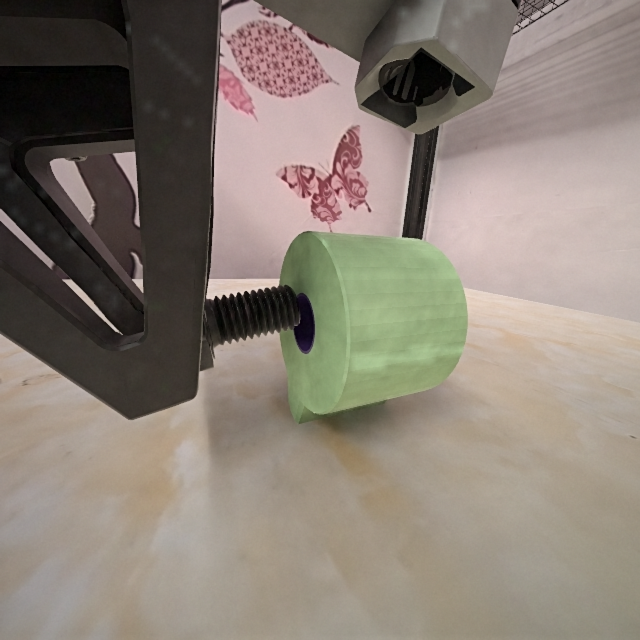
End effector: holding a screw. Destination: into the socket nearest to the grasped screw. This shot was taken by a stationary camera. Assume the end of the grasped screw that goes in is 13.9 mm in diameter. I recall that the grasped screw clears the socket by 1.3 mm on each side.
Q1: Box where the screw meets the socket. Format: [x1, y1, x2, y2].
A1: [170, 200, 360, 390]
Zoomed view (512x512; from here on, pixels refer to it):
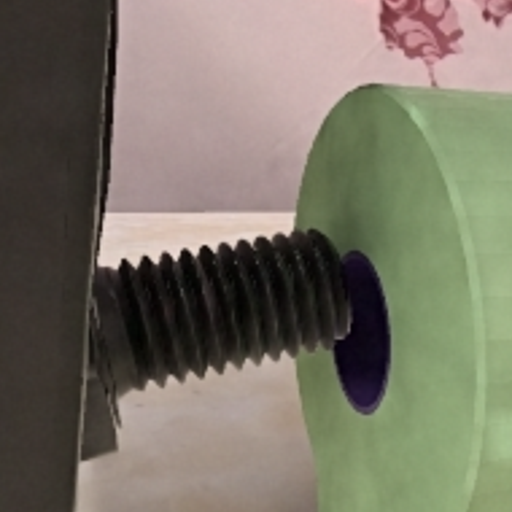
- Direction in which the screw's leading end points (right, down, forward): [0.91, -0.20, 0.36]
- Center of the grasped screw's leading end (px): (332, 284)
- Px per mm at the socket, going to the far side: 3.3
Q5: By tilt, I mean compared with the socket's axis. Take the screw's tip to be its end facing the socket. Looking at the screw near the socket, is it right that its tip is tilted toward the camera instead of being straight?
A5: Yes
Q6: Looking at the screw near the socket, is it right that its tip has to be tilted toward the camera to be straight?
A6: No
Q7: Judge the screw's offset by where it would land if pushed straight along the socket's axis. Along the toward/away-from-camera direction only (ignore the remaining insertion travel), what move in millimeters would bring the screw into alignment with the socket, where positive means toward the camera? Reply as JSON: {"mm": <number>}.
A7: {"mm": 3.2}
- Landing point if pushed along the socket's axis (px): (344, 283)
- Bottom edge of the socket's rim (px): (362, 407)
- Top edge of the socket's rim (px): (352, 257)
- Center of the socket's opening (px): (357, 332)
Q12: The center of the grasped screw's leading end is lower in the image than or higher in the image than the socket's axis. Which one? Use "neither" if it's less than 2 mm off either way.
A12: Higher
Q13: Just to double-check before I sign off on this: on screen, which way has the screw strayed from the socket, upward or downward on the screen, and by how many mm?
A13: Upward, 5.5 mm
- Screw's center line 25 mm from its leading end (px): (97, 330)
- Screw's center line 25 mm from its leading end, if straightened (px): (92, 296)
